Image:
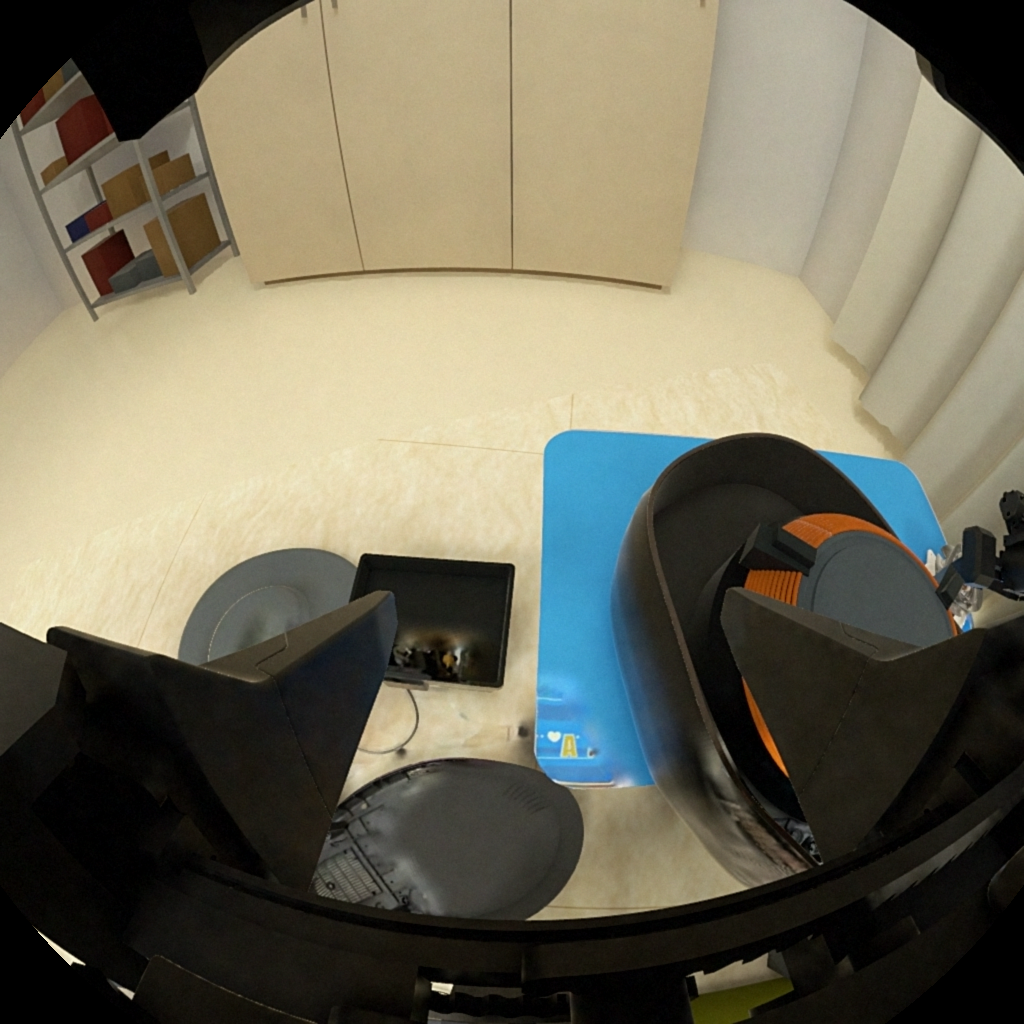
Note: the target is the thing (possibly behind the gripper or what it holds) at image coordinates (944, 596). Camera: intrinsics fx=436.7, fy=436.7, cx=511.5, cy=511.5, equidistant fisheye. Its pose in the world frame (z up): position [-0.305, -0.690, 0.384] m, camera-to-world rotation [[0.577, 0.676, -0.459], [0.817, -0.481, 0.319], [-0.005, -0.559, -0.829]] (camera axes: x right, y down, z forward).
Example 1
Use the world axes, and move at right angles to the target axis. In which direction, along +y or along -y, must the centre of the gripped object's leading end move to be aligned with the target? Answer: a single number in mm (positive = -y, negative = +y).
5.3

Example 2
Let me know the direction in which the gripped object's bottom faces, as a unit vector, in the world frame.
[-0.09, 0.09, -0.99]

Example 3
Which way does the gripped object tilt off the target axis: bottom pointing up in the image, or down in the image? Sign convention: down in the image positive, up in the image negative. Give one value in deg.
-6.9

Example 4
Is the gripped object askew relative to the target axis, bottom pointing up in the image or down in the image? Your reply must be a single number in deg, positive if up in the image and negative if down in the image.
6.9

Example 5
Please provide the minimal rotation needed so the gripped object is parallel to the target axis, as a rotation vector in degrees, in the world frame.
[-5, -5, 0]

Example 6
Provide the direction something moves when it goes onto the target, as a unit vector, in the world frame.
[0.00, 0.00, -1.00]
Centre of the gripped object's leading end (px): (956, 580)
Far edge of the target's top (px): (959, 585)
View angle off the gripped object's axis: 57.1 deg
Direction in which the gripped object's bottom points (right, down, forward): [0.03, 0.45, 0.89]
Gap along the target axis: 27.8 mm
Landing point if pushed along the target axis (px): (942, 590)
